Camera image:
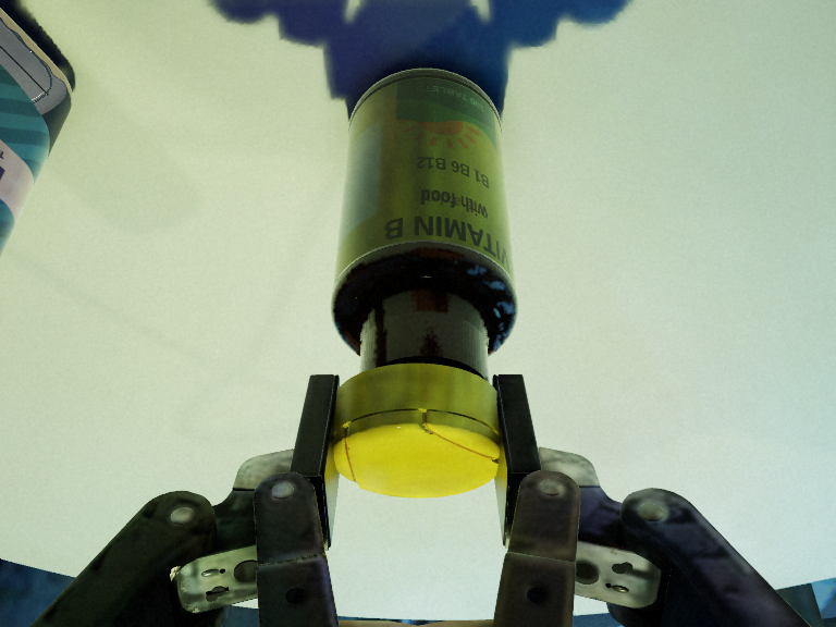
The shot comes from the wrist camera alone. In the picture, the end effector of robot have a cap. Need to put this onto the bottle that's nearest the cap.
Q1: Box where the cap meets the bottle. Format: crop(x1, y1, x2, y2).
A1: crop(280, 240, 550, 510)
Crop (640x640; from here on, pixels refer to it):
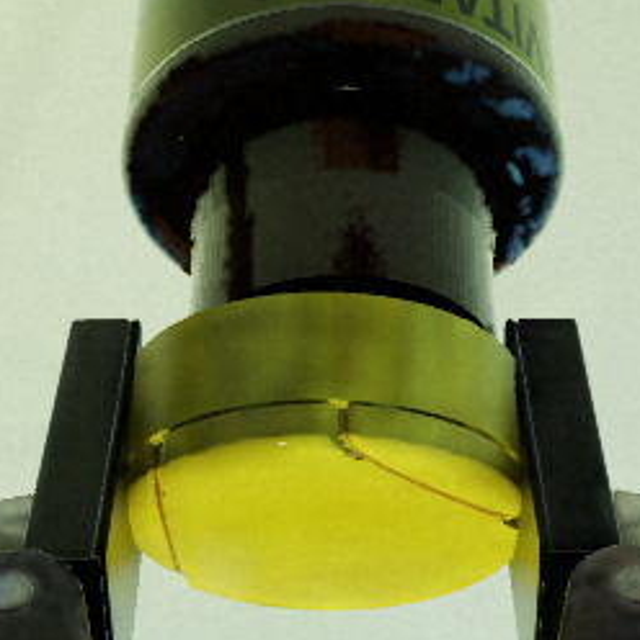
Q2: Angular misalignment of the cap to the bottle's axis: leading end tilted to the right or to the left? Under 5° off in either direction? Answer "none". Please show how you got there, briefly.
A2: Leading end at [325, 387]
10 mm back along its center line: [324, 478]
If it were straight, that would be at [324, 473]
The difference has a component of 0.0 px to the right
At about 10.19 px/mm, that's 0.0 / 10.19 = 0.0 mm
Its rear end leans asin(0.0 / 10) = 0° that way
Answer: none
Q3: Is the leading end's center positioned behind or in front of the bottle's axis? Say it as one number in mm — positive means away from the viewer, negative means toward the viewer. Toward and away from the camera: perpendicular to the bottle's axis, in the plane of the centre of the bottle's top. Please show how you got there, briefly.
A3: Leading end at [325, 387], bottle at [341, 367]
Gap along the axis ≈ 3.2 mm
Pushed straight on, it lands at [325, 361]
Its miss has a component of 6.0 px toward the viewer
Scale that way ≈ 5.4 px/mm
Offset = 6.0 / 5.4 = 1.1 mm
Answer: -1.1
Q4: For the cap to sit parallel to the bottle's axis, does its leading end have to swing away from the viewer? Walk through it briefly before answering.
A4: If it were straight, the cap would be seen about 57° from end-on
It's seen about 63° from end-on
Its rear end leans 63 - 57 = 6° away from the viewer, so its leading end points toward the viewer
Answer: Yes
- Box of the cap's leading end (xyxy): [131, 292, 520, 467]
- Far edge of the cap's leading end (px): [325, 467]
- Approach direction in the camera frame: [0.01, -0.77, 0.64]
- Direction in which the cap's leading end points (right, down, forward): [0.01, -0.84, 0.55]
